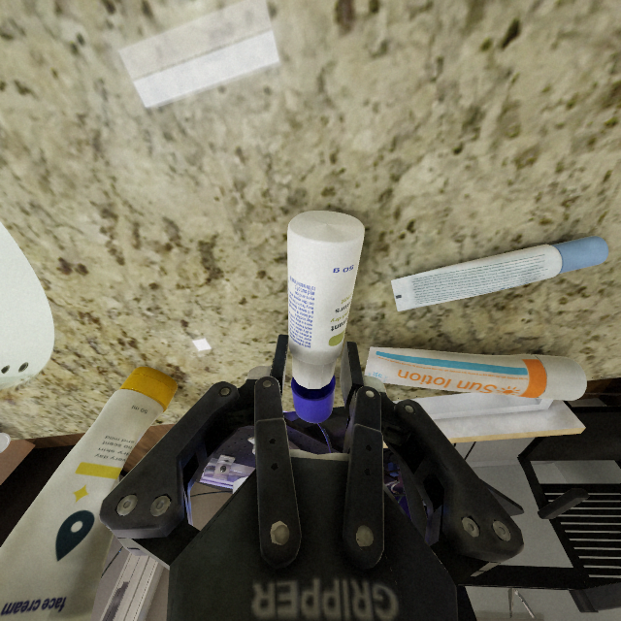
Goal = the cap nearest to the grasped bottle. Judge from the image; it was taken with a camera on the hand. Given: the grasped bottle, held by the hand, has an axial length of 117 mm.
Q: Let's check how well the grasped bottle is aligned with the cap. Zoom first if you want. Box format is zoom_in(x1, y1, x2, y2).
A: zoom_in(180, 210, 410, 440)
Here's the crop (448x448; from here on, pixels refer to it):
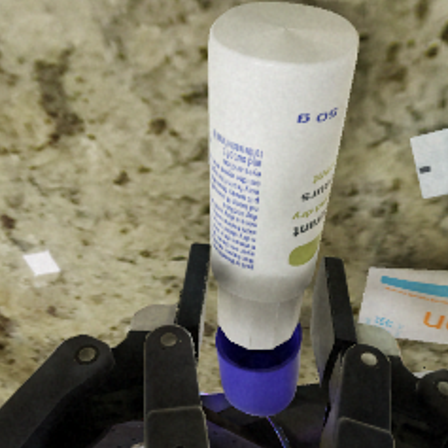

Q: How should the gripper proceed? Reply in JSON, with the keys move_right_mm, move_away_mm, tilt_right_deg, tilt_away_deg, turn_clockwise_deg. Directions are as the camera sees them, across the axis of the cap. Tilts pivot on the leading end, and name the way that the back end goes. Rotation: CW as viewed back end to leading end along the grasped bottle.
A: {"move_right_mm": 0.3, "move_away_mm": 3.4, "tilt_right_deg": -4, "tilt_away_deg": 6, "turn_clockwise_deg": 0}
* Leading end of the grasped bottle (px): x=257, y=313
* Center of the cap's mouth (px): x=258, y=334
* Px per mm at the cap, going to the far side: 1.9
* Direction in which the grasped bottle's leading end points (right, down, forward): [-0.05, 0.74, 0.67]
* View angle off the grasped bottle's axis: 34.2°
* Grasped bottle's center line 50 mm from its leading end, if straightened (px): x=254, y=215
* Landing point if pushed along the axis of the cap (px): x=258, y=341
